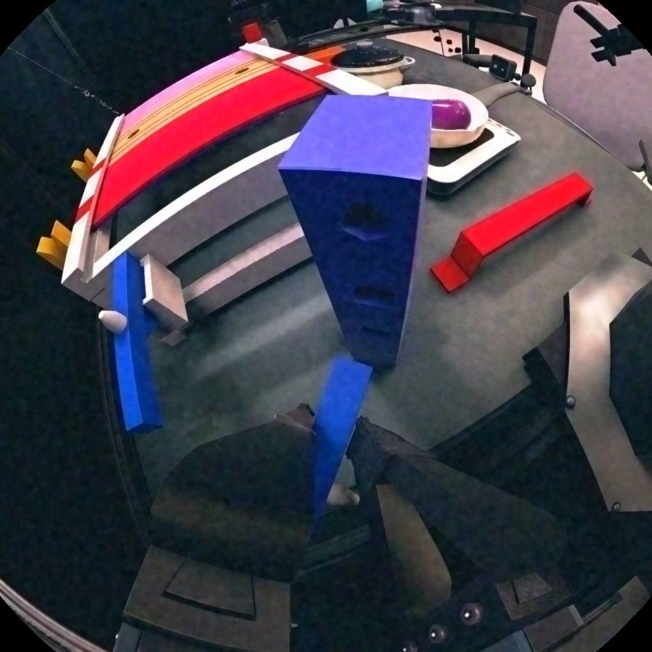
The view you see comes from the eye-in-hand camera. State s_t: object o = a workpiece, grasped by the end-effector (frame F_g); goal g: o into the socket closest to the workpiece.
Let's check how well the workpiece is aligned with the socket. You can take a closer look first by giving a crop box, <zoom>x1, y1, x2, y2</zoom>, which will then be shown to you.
<zoom>240, 260, 510, 530</zoom>
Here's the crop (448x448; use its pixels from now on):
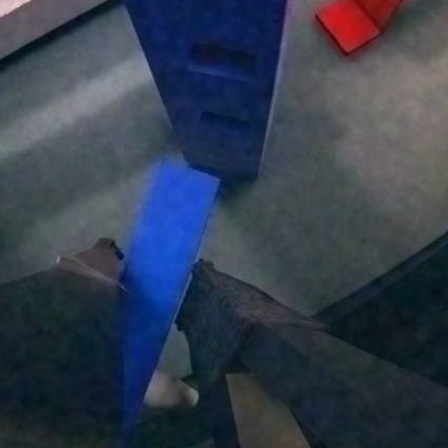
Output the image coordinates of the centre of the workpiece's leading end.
(187, 170)
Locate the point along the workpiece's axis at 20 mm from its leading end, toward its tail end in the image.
(160, 250)
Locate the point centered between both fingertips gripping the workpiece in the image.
(150, 274)
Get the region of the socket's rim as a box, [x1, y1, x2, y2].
[178, 39, 255, 83]
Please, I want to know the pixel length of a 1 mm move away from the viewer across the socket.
1.8
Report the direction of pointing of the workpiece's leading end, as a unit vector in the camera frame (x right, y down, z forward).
[0.32, -0.93, 0.19]
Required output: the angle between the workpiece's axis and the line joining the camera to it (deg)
84
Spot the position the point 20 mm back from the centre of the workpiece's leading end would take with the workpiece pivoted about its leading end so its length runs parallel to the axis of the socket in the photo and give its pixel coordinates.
(163, 251)
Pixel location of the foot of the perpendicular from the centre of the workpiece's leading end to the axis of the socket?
(190, 160)
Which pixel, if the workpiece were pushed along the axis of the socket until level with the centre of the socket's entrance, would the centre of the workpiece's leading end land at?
(213, 79)
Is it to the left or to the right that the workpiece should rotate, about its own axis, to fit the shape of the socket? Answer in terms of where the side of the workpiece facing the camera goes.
Left
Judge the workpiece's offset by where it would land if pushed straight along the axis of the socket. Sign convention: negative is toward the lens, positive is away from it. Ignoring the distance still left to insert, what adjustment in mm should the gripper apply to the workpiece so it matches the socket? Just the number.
-10.4
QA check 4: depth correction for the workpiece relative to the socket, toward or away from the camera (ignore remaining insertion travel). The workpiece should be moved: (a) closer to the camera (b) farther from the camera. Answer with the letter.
a
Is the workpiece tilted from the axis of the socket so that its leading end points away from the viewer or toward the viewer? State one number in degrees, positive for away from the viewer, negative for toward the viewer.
-6
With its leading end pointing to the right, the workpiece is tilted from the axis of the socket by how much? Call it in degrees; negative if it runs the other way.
2
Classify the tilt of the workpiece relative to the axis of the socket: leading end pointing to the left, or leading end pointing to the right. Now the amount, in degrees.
2 deg right
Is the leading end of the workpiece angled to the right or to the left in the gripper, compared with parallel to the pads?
Right
